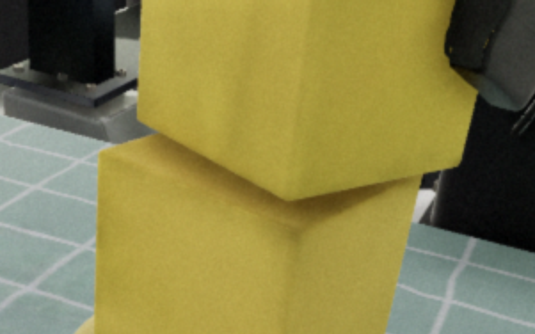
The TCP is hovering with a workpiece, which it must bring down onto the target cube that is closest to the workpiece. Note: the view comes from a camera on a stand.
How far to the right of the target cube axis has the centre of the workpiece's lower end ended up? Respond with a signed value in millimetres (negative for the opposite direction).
4.1
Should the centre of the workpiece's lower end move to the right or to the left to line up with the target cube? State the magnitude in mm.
Left, 4.1 mm
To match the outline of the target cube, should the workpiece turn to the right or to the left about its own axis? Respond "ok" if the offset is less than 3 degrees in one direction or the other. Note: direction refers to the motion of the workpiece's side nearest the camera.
Right
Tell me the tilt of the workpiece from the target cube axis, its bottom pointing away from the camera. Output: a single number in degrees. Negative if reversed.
-2
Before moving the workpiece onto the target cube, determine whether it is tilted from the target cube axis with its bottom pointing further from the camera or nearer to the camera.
Nearer
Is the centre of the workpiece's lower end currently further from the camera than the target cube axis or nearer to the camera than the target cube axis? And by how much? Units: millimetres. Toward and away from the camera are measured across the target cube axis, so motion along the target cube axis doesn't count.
Further, 3.7 mm
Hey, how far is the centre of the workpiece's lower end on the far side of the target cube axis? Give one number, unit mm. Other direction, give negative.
3.7
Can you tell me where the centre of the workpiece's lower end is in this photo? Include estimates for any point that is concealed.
[296, 144]
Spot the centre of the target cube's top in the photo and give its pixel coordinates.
[266, 159]
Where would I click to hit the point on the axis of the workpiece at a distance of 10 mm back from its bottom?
[306, 75]
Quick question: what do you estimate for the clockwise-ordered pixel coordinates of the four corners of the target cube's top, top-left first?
[93, 148], [241, 105], [427, 169], [299, 234]
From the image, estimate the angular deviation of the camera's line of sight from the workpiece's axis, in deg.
73 degrees
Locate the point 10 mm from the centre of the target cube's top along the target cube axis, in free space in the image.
[275, 90]
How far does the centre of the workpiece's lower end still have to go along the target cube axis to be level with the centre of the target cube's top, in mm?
1.6 mm
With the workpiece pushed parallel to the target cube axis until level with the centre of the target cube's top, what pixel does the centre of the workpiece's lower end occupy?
[294, 154]
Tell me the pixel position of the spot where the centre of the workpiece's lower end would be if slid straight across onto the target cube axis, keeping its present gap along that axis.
[267, 148]
